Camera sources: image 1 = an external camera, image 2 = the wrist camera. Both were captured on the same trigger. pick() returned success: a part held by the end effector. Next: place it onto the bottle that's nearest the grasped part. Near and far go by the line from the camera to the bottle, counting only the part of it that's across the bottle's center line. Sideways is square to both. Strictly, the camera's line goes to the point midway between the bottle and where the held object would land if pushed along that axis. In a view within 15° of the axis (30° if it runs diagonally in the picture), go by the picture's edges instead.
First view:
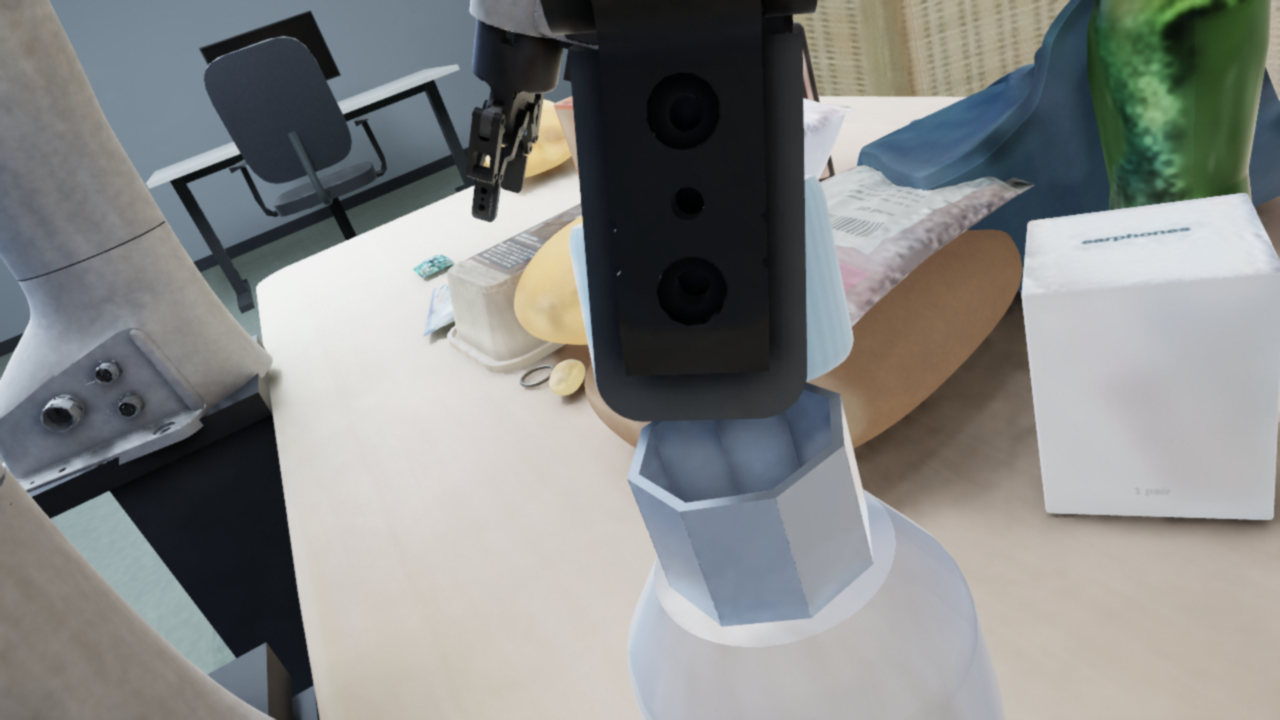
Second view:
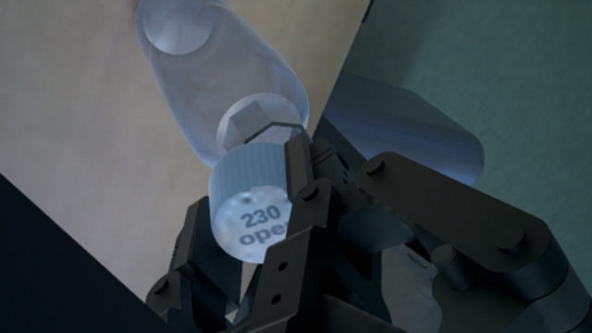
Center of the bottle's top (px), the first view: [734, 435]
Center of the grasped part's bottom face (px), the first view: [724, 368]
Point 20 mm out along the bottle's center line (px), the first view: [689, 294]
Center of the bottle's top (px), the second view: [277, 158]
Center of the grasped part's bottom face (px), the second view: [259, 182]
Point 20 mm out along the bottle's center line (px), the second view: [298, 188]
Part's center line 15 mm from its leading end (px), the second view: [263, 211]
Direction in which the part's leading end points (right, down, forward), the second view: [-0.12, -0.58, 0.81]
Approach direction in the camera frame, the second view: [-0.36, -0.48, 0.80]
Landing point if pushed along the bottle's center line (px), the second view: [255, 176]
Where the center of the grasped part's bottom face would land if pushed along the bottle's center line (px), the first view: [732, 396]

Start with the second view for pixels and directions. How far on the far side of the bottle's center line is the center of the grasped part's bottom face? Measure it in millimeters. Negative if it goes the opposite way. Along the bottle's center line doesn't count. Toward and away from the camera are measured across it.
+1.1

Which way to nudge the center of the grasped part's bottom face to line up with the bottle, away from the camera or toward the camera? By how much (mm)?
Toward, 1.1 mm

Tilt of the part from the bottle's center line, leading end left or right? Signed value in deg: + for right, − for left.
+14.6

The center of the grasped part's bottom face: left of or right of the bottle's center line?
Left

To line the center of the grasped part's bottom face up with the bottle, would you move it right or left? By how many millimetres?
Right, 9.5 mm
